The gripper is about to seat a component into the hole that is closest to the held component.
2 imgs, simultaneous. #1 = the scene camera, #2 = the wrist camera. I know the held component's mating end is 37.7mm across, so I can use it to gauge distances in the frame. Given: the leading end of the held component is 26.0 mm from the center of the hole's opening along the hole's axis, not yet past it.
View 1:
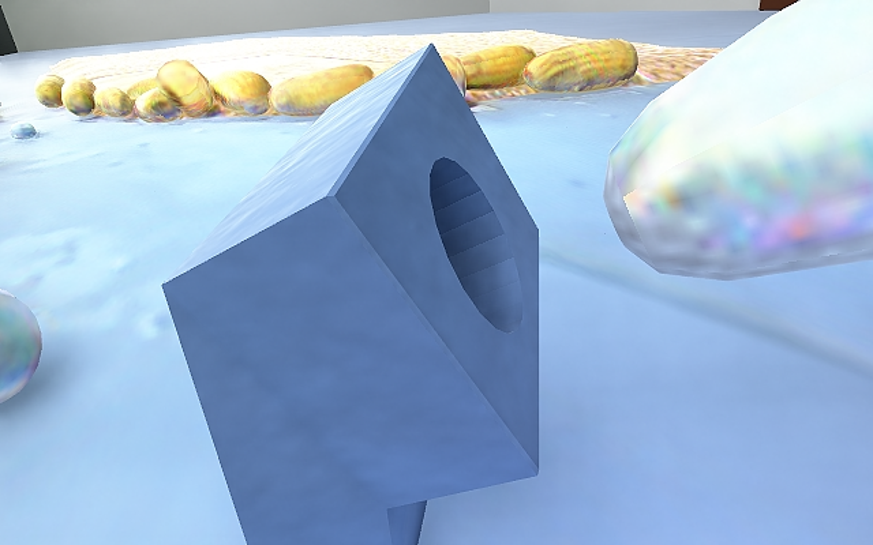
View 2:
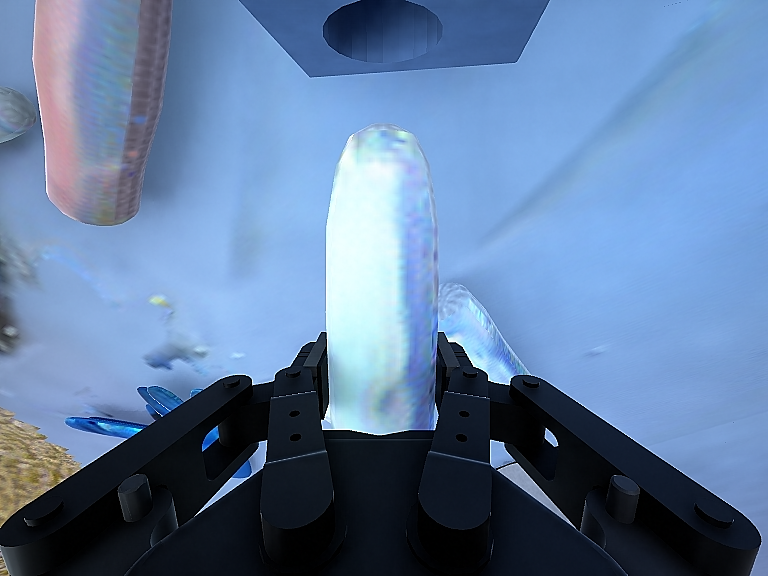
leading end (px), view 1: [615, 220]
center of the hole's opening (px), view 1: [480, 243]
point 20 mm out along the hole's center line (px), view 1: [571, 205]
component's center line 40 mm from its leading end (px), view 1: [855, 121]
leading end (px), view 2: [383, 127]
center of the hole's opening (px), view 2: [382, 36]
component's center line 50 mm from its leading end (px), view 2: [383, 263]
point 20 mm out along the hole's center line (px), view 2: [383, 103]
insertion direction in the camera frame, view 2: [-0.01, -0.98, -0.22]
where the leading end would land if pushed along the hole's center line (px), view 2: [382, 46]
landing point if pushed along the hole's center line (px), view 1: [494, 269]
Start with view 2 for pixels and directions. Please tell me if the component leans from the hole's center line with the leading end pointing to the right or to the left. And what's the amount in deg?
0 degrees
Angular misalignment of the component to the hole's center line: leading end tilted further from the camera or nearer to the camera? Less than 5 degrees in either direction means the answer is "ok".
ok
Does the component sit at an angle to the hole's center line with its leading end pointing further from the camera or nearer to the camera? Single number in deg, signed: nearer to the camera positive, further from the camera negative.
-1
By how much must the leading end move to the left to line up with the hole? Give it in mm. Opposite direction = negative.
0
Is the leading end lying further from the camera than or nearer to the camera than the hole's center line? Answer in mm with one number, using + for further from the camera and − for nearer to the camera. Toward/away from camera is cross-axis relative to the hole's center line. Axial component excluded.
6
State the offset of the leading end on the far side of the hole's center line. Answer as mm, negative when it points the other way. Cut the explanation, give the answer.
6
